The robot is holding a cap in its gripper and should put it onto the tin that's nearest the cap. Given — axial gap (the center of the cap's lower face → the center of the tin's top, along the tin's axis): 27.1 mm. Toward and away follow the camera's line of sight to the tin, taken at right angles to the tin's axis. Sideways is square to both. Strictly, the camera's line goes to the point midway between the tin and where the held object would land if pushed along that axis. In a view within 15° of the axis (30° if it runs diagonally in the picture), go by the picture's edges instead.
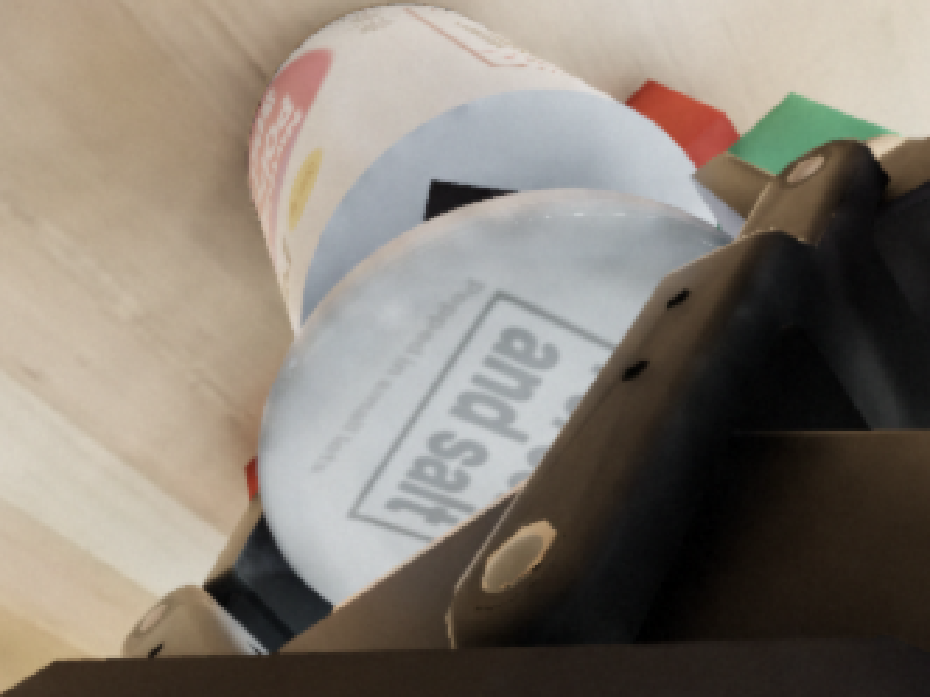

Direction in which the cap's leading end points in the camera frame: [-0.18, -0.55, 0.81]

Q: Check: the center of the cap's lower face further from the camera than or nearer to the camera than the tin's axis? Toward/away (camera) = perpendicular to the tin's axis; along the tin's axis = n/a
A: Further

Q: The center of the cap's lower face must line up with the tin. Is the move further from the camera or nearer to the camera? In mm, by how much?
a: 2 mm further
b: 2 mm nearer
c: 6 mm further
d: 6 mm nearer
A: b
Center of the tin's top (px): (526, 315)
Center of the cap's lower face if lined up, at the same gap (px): (592, 394)
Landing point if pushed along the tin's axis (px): (488, 356)
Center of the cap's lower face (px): (546, 442)

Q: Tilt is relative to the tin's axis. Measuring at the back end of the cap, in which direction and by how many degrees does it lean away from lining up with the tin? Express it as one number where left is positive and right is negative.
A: +11°

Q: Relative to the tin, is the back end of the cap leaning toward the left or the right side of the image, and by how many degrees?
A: Toward the left side, 11 degrees
